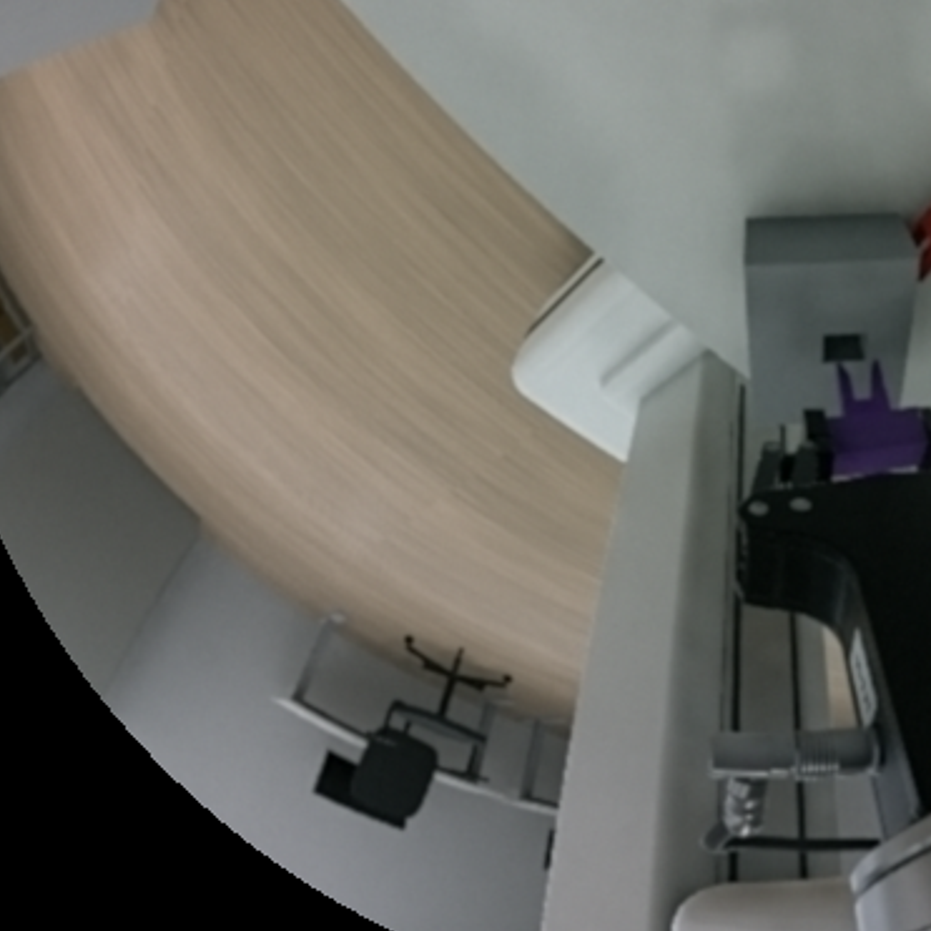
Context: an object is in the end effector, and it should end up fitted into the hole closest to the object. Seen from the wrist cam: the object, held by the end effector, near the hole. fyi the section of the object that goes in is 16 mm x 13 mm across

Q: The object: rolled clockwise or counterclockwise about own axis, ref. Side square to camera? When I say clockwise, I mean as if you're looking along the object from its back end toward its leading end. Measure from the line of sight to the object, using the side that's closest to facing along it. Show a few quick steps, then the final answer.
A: Across its leading end, its midline runs from (836, 376) to (878, 371)
Square to the camera, that would run from (837, 378) to (878, 369)
So it's rolled about 8° clockwise
Final answer: Clockwise
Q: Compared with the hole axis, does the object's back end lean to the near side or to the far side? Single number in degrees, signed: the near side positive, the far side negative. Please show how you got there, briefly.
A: Leading end at (857, 373)
30 mm back along its center line: (869, 430)
If it were straight, that would be at (869, 430)
The difference has a component of 0.1 px to the far side
At about 1.89 px/mm, that's 0.1 / 1.89 = 0.1 mm
Its back end leans asin(0.1 / 30) = 0° that way
Final answer: 0
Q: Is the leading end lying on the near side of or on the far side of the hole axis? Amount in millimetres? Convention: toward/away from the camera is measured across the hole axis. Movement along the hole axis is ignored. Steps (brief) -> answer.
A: Leading end at (857, 373), hole at (844, 348)
Gap along the axis ≈ 8.6 mm
Pushed straight in, it lands at (854, 359)
Its miss has a component of 13.2 px to the far side
Scale that way ≈ 1.92 px/mm
Offset = 13.2 / 1.92 = 6.9 mm
Final answer: Far side, 6.9 mm
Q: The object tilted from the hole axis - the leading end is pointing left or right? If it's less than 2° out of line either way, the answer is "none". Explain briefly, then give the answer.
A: Leading end at (857, 373)
30 mm back along its center line: (869, 430)
If it were straight, that would be at (869, 430)
The difference has a component of 0.4 px left
At about 2.95 px/mm, that's 0.4 / 2.95 = 0.1 mm
Its back end leans asin(0.1 / 30) = 0° that way
Final answer: none
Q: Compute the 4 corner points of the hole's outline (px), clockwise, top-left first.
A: (822, 334), (867, 332), (865, 360), (821, 363)
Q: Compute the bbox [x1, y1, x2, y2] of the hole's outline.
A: [821, 332, 867, 363]
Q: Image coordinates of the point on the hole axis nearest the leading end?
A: (847, 362)
